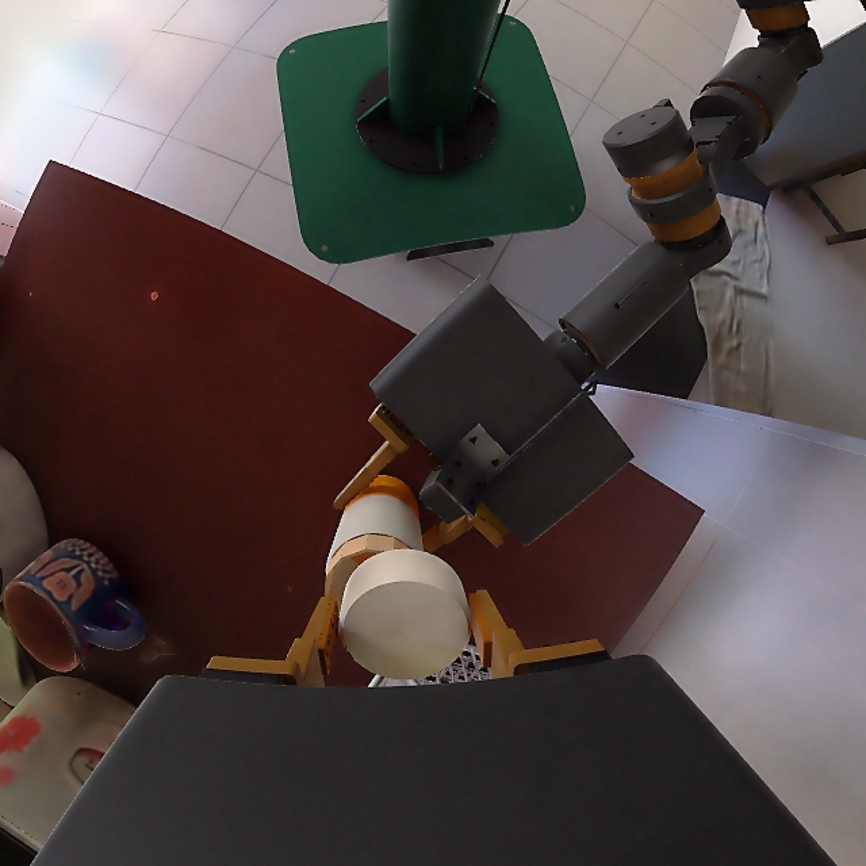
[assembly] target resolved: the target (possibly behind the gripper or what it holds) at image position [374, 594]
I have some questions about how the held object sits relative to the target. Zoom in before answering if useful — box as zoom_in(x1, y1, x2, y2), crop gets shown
zoom_in(260, 430, 550, 720)
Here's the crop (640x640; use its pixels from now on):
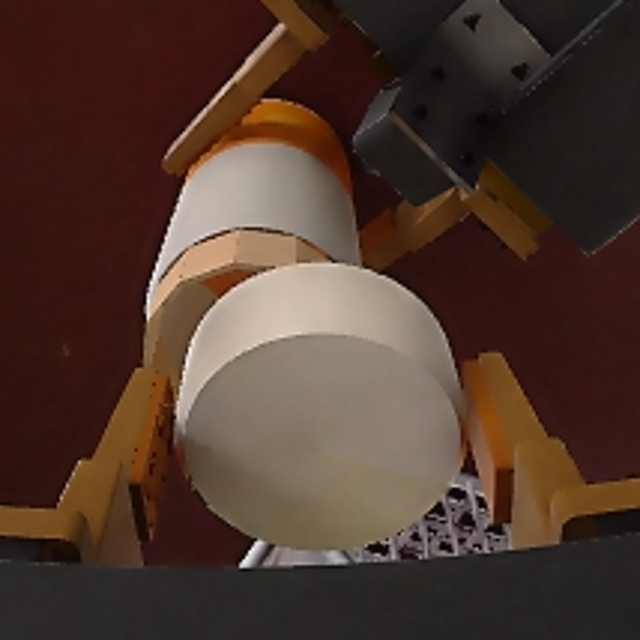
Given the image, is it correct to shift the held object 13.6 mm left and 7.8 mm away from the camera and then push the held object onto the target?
Yes. It's already straight, so go ahead.
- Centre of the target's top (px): [252, 362]
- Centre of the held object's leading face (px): [319, 381]
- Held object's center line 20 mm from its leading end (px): [321, 440]
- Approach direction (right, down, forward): [-0.07, -0.17, 0.98]
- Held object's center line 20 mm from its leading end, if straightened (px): [321, 439]
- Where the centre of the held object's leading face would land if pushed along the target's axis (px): [318, 333]
